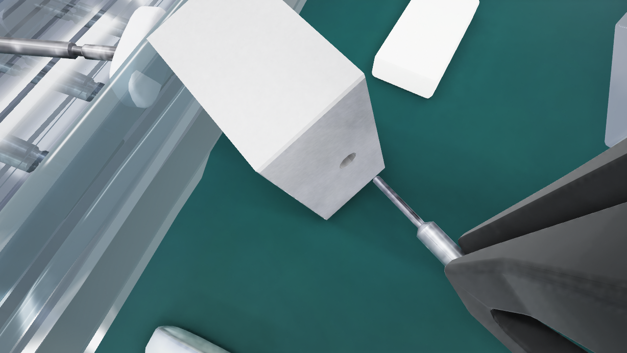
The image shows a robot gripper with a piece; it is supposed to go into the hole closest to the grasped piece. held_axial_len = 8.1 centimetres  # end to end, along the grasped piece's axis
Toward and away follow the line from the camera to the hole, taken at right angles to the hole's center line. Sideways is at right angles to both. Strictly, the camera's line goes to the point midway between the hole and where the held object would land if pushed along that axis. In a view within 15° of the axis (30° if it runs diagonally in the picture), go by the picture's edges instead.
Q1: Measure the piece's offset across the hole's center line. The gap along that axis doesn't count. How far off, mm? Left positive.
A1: -2.1 mm

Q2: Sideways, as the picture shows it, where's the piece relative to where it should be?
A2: Too far right

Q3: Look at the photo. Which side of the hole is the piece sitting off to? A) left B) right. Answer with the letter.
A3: B
